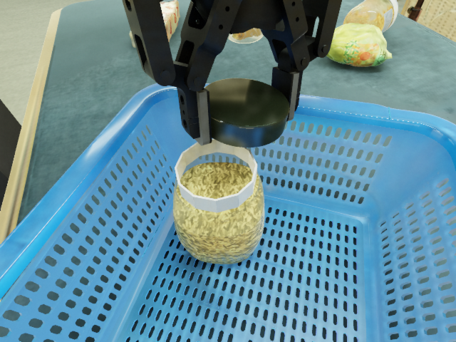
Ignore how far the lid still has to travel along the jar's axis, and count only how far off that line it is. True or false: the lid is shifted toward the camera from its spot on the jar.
False

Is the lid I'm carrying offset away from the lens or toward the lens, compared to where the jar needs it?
It's offset away from the lens.

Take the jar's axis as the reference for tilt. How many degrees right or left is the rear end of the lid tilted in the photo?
7° right.

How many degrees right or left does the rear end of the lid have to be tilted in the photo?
7° left.

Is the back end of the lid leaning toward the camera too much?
No

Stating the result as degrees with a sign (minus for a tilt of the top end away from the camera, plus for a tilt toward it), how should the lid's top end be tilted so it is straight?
+4°

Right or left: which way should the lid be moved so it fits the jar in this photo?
left

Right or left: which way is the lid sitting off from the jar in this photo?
right

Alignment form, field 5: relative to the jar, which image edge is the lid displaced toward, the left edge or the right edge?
Right edge
